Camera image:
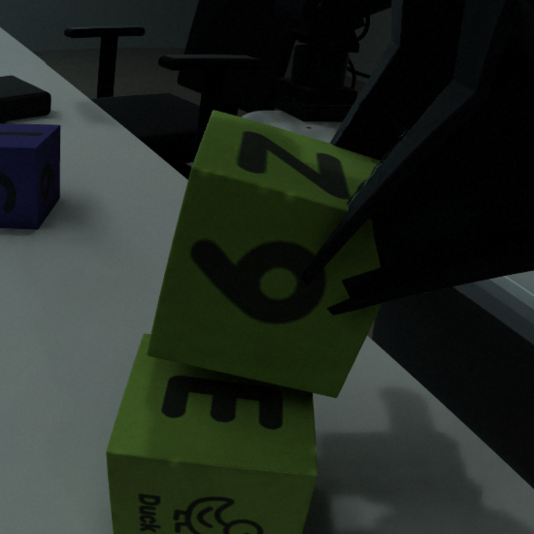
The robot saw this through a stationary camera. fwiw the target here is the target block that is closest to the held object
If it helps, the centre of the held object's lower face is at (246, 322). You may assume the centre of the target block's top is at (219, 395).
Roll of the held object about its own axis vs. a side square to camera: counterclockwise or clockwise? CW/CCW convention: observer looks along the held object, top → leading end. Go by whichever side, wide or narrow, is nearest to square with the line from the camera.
Counterclockwise

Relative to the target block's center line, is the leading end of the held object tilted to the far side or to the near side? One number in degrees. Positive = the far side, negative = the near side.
1

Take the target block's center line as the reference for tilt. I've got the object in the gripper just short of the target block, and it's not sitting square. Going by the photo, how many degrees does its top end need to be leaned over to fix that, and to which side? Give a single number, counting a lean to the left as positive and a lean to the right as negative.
9°

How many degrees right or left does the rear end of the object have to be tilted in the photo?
9° left.

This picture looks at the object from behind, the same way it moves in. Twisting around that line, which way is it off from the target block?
Counterclockwise.

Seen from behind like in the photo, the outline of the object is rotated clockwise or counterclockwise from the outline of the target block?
counterclockwise

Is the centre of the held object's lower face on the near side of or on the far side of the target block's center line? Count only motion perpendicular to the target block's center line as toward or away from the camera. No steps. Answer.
Far side

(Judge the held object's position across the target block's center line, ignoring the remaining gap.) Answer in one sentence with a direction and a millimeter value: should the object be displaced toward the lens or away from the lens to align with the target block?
It should be displaced 22 mm toward the lens.
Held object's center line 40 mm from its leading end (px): (290, 194)
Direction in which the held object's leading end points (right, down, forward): [-0.33, 0.74, 0.59]
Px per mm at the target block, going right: 3.9
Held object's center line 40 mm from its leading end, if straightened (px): (266, 188)
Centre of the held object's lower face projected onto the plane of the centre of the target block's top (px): (242, 348)
